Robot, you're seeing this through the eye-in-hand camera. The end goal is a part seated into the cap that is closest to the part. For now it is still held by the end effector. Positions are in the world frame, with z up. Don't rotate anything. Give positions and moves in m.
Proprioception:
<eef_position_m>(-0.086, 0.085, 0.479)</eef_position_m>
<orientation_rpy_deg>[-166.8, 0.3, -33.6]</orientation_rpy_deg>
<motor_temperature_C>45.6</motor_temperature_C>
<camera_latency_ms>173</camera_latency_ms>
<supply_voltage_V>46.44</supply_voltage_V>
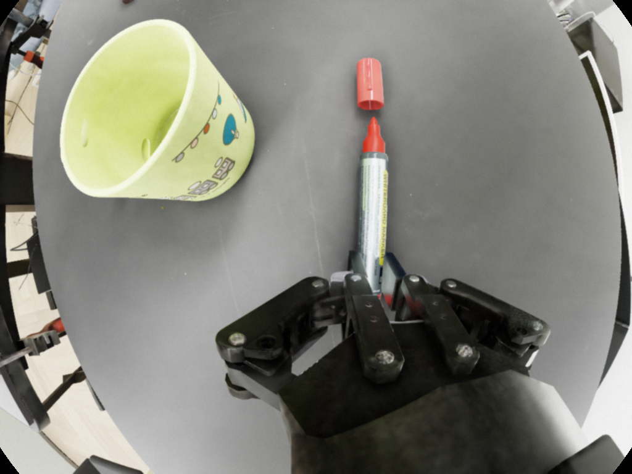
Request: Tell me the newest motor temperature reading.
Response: 45.6 C
